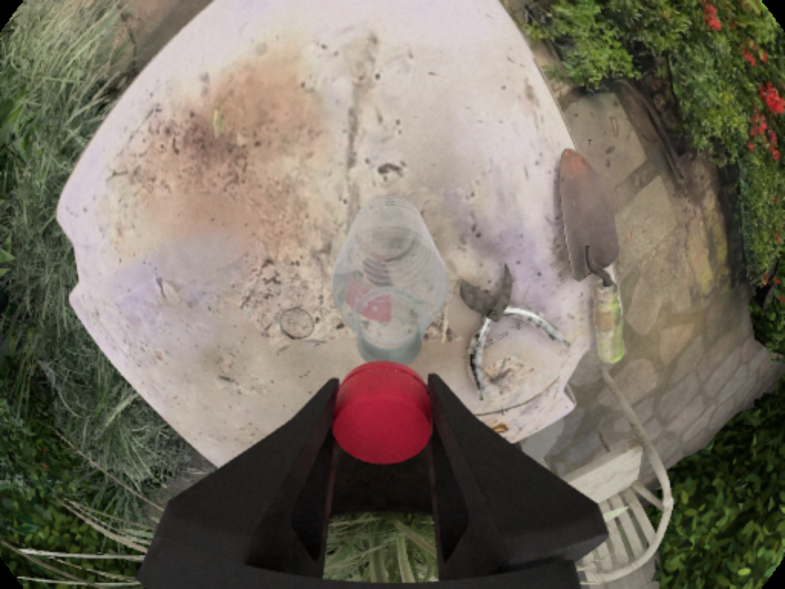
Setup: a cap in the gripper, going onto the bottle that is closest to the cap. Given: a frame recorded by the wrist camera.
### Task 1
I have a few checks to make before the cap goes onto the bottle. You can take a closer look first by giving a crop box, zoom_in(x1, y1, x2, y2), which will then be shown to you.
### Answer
zoom_in(290, 280, 480, 470)
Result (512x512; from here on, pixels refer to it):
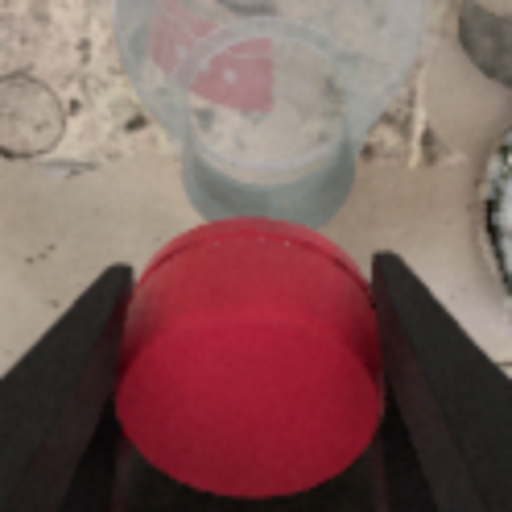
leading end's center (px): (252, 319)
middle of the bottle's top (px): (267, 173)
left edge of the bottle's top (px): (179, 172)
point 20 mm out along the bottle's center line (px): (268, 264)
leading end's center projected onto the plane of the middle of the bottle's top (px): (254, 224)
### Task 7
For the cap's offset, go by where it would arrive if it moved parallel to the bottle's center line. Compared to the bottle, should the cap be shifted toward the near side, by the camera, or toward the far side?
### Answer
Toward the near side, 9.2 mm.
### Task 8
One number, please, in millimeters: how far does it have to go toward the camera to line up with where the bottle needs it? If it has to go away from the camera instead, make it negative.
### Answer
+9.2 mm
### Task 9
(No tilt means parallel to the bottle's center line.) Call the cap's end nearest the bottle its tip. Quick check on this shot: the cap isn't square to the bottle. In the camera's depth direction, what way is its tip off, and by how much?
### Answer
Away from the camera, 5°
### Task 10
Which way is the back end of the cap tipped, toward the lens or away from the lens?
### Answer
Toward the lens
